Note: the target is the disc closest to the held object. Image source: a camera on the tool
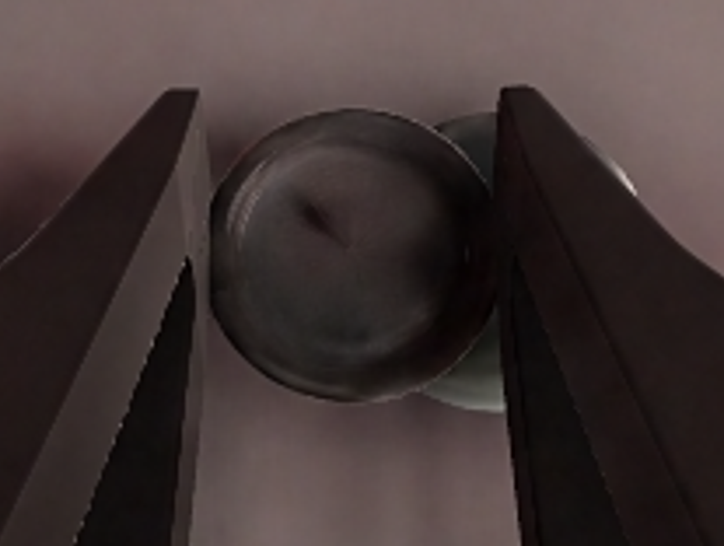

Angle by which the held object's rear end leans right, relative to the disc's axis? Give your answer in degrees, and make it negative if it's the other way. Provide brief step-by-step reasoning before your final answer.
Leading end at [352, 256]
10 mm back along its center line: [351, 238]
If it were straight, that would be at [343, 238]
The difference has a component of 8.4 px right
At about 12.11 px/mm, that's 8.4 / 12.11 = 0.7 mm
Its rear end leans asin(0.7 / 10) = 4° that way, so its leading end points left
Answer: 4
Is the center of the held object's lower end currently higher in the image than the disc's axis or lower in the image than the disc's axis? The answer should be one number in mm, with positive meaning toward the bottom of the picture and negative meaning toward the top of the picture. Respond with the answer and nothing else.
1.0
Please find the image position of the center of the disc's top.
[498, 257]
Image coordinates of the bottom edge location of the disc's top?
[503, 408]
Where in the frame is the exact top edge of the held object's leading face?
[352, 114]
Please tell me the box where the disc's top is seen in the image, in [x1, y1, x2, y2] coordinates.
[346, 111, 651, 407]
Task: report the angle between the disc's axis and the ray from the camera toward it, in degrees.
9 deg
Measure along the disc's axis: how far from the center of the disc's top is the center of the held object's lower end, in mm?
Can't tell exactly when looking along the axis: about 7 to 21 mm. A look from the side would help.
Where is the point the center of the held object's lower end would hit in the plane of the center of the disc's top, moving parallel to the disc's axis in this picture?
[360, 271]
